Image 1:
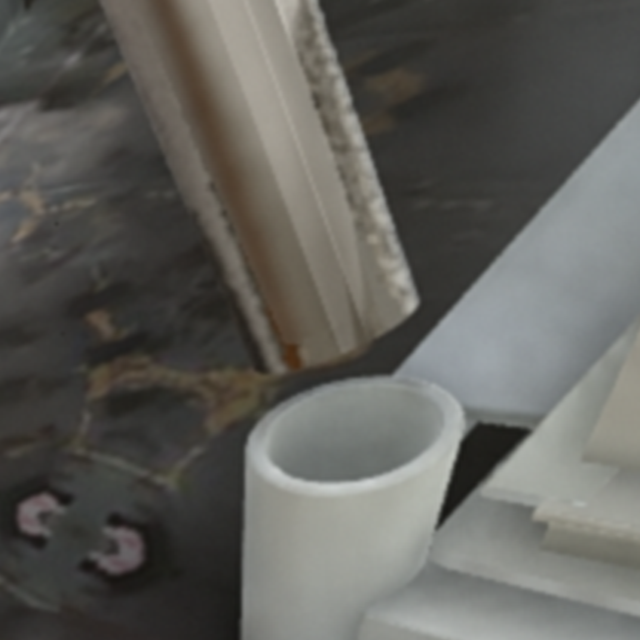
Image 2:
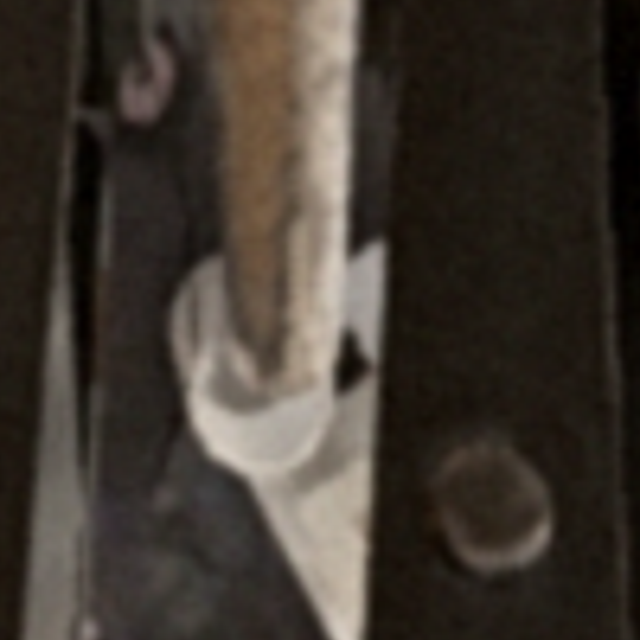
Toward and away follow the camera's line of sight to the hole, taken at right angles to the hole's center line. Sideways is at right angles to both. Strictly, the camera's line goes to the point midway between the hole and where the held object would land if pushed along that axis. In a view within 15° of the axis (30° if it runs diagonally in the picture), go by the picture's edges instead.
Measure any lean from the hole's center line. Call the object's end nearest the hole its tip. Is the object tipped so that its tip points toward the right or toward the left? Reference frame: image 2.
Its tip points toward the right.
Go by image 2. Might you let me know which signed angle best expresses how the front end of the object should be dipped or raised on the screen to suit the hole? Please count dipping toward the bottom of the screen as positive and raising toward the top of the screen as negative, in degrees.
-26°
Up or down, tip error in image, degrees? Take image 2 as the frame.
Down 26°
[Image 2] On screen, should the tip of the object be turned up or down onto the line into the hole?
up
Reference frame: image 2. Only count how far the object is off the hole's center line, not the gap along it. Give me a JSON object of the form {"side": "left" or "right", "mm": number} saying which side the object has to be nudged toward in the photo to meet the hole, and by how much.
{"side": "left", "mm": 2}
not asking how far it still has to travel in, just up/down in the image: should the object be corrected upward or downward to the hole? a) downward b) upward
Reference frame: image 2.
a
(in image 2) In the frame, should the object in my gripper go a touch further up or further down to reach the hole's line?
down
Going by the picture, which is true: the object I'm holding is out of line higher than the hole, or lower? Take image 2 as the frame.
higher
